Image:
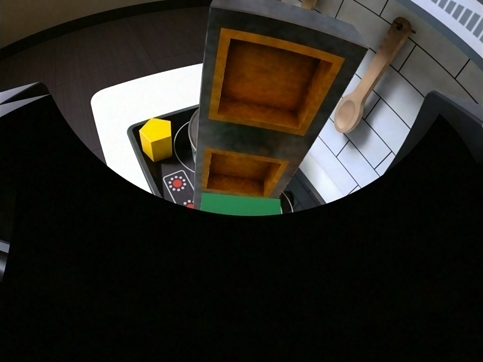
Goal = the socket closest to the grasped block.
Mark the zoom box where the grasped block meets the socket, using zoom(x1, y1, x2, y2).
zoom(170, 110, 320, 260)
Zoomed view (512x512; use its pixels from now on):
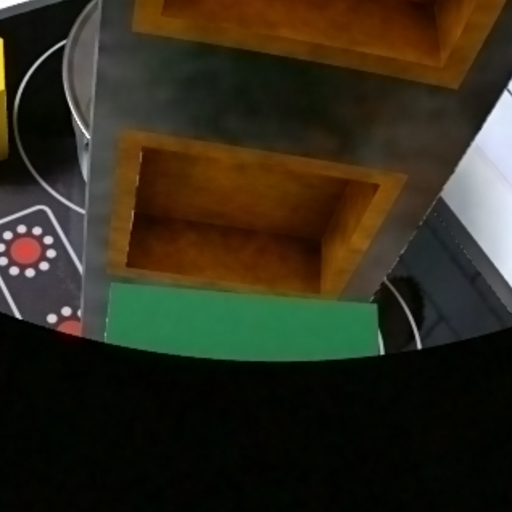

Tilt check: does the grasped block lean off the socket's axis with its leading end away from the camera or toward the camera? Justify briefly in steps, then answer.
If it were straight, the grasped block would be seen about 64° from end-on
It's seen about 67° from end-on
Its tail end leans 67 - 64 = 3° away from the camera, so its leading end points toward the camera
Answer: Toward

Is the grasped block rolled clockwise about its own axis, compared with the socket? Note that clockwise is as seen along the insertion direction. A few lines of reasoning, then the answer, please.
Across its leading end, its midline runs from (113, 333) to (348, 351)
Matched to the socket, that would run from (113, 330) to (346, 354)
So it's rolled about 4° counterclockwise
Answer: No

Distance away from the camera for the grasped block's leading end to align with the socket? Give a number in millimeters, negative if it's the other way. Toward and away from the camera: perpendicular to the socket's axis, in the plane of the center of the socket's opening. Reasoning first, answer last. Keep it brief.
Leading end at (232, 343), socket at (241, 229)
Gap along the axis ≈ 25.2 mm
Pushed straight in, it lands at (241, 213)
Its miss has a component of 15.4 px toward the camera
Scale that way ≈ 3.14 px/mm
Offset = 15.4 / 3.14 = 4.9 mm
Answer: +4.9

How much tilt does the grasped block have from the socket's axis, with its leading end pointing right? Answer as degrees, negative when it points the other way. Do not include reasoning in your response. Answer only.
-1

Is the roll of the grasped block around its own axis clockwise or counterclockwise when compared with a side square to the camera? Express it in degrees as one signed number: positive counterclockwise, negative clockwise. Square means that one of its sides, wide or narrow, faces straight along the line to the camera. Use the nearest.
-5
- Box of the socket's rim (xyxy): [125, 146, 380, 294]
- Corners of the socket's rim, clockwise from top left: (141, 146), (380, 184), (320, 294), (125, 267)
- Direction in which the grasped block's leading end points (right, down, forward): [0.03, -0.87, 0.49]
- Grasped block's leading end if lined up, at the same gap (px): (233, 356)
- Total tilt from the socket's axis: 3 degrees
